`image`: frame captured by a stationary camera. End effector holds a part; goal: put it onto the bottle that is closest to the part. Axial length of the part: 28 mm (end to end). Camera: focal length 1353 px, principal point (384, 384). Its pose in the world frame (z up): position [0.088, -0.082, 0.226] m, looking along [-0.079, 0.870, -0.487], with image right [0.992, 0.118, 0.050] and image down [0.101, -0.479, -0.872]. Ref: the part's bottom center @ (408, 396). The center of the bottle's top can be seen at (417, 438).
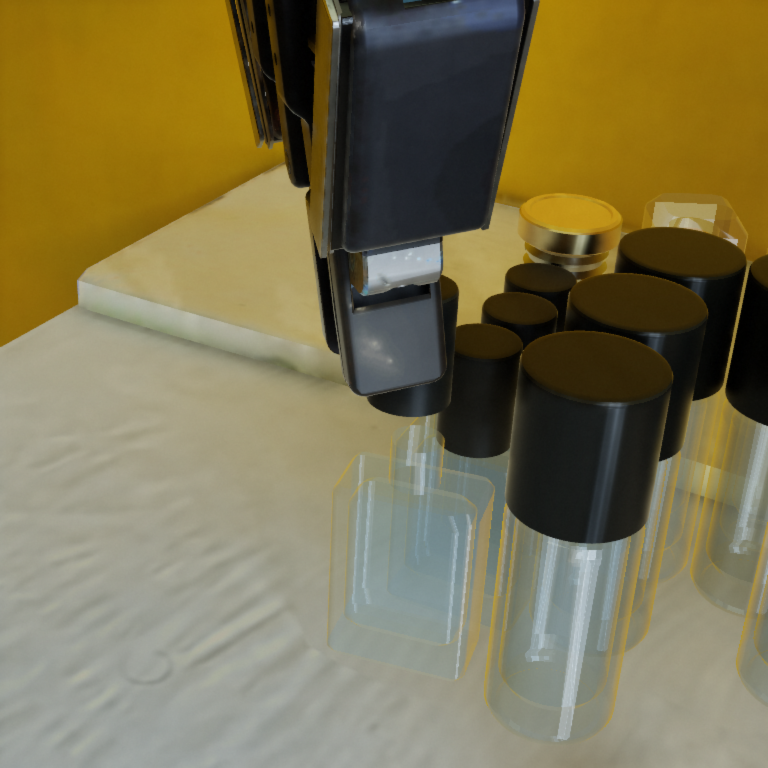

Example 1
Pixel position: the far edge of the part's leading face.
(410, 377)

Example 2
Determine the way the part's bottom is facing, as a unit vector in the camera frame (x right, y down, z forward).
[-0.05, 0.89, 0.45]

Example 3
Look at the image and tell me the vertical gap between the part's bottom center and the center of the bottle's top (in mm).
12.2

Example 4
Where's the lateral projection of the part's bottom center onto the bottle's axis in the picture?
(421, 393)

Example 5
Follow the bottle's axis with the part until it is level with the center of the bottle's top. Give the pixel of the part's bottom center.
(405, 442)

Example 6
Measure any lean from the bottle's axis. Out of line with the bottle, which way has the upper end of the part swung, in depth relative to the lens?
Away from the lens

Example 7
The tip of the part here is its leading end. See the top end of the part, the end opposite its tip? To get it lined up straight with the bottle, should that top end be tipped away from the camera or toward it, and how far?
Toward the camera, 2 degrees.

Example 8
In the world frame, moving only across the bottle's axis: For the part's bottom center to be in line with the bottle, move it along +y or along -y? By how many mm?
2.2 mm +y

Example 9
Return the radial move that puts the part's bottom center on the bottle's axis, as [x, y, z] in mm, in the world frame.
[2.7, 2.2, 0.0]

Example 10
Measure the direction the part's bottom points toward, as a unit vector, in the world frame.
[0.01, -0.04, -1.00]

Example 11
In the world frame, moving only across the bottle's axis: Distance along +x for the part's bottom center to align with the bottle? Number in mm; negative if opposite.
2.7

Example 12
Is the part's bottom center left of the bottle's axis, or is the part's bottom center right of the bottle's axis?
left

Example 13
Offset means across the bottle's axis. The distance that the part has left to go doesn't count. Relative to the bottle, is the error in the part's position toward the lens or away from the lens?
Toward the lens

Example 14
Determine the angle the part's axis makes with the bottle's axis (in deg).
2
